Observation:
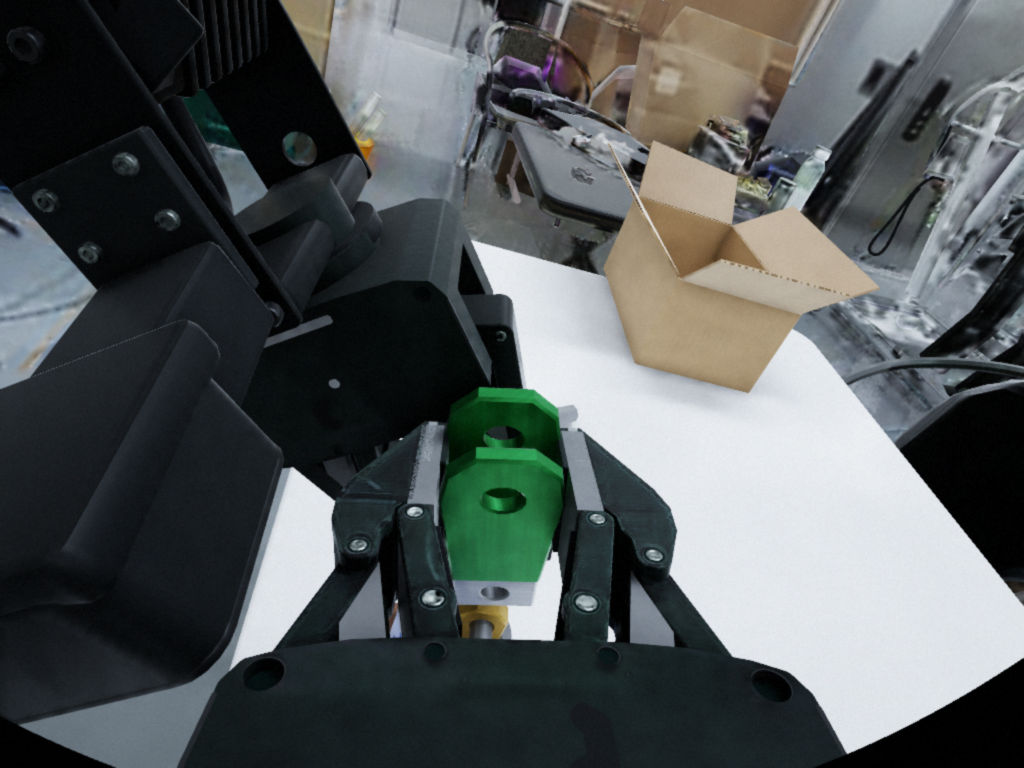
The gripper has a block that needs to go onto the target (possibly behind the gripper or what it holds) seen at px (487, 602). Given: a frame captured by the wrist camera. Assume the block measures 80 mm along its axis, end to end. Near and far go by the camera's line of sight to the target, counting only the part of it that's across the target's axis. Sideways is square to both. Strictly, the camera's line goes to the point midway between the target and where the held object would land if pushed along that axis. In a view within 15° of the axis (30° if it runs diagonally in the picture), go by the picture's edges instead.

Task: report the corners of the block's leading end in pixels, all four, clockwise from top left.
(455, 550), (531, 552), (533, 607), (452, 605)

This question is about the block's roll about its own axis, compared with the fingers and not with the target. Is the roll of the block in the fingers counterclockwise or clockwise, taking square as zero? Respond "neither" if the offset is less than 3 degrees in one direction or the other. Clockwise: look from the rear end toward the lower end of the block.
neither

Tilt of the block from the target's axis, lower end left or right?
Right

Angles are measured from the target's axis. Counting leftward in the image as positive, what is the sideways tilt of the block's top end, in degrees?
10°

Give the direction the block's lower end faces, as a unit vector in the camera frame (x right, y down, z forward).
[-0.06, 0.69, 0.72]

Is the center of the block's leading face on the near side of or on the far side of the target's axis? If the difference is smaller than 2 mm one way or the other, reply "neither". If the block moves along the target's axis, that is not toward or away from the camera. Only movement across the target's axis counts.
Near side

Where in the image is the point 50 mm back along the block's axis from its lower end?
(500, 492)

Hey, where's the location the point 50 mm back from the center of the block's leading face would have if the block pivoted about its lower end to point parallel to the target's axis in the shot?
(544, 473)

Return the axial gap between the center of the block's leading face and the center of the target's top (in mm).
16 mm

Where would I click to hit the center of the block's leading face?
(493, 578)

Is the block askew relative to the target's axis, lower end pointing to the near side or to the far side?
Far side

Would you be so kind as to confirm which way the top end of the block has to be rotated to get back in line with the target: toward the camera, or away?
Away
